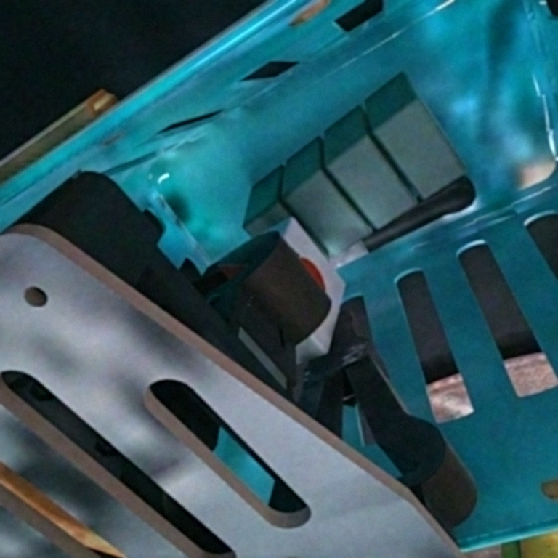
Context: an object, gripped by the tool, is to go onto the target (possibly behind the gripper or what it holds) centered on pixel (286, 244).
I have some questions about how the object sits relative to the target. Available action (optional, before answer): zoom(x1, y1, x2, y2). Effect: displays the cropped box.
zoom(180, 150, 410, 380)
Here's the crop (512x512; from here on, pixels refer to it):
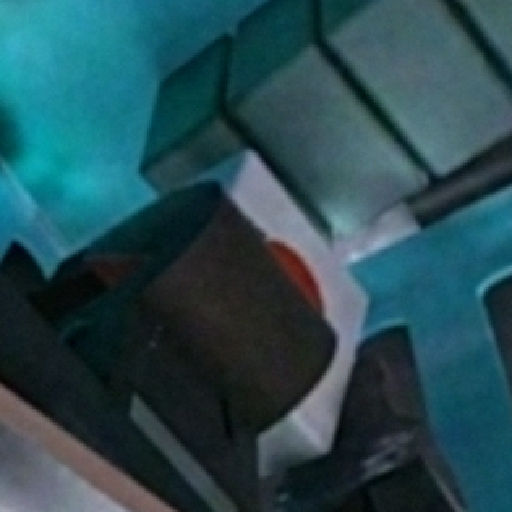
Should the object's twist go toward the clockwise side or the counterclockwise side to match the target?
counterclockwise
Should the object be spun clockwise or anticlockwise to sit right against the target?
anticlockwise
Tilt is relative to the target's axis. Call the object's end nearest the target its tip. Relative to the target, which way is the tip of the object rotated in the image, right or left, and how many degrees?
Right, 11 degrees
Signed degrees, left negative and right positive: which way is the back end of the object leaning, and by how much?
-11°
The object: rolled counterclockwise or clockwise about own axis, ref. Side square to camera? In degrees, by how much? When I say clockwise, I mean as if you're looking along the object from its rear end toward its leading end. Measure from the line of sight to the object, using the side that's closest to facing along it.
35° clockwise
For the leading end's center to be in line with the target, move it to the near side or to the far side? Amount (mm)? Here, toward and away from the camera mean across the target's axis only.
3 mm to the far side
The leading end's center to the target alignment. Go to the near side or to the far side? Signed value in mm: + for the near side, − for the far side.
-3
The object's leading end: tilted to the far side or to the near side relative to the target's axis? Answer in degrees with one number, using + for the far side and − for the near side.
-3
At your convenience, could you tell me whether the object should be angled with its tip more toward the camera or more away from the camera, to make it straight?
Away
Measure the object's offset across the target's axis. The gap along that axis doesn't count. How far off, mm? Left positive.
-6 mm
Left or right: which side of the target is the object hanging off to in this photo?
right
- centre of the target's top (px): [236, 211]
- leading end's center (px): [266, 247]
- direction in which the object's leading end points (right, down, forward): [0.25, -0.59, 0.77]
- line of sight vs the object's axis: 37°
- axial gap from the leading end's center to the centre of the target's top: 17 mm
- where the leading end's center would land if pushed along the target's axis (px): [268, 198]
